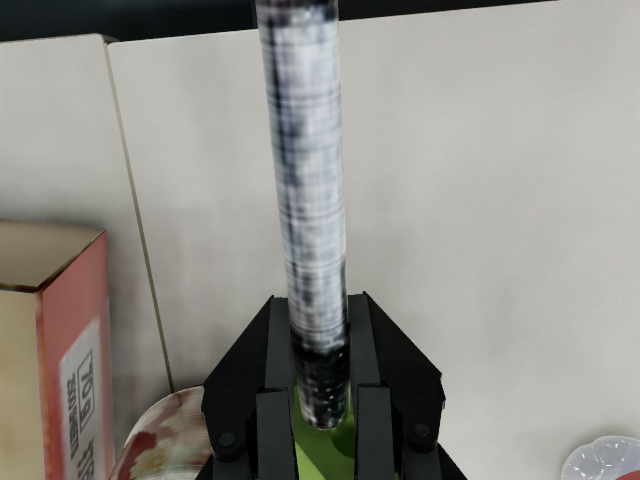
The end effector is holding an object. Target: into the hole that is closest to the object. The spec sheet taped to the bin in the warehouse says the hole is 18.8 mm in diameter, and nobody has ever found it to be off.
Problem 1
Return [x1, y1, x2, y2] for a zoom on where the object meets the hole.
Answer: [210, 250, 440, 480]
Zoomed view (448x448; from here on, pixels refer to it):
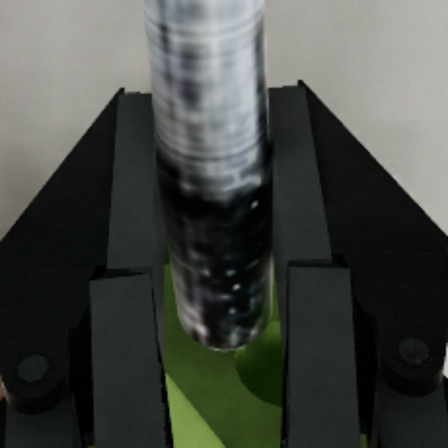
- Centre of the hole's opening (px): (285, 362)
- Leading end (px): (226, 320)
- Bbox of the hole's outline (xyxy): [234, 321, 336, 407]
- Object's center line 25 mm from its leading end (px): (219, 220)
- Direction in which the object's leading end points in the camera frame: [0.05, 0.84, 0.55]
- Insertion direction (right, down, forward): [-0.10, 0.84, 0.53]
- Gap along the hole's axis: 9 mm
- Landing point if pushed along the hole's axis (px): (220, 354)
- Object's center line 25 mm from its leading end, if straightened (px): (241, 219)
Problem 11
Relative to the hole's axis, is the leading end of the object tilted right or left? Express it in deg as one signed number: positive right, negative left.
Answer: +8
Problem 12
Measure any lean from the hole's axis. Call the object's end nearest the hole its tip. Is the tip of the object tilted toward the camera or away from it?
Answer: away
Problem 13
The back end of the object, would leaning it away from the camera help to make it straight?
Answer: Yes
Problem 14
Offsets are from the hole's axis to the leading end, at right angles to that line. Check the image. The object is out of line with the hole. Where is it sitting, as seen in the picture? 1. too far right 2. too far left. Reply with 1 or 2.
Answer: 2
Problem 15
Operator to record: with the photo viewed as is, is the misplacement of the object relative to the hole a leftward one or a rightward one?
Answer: Leftward
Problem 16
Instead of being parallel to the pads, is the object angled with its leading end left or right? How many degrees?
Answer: Right, 1°
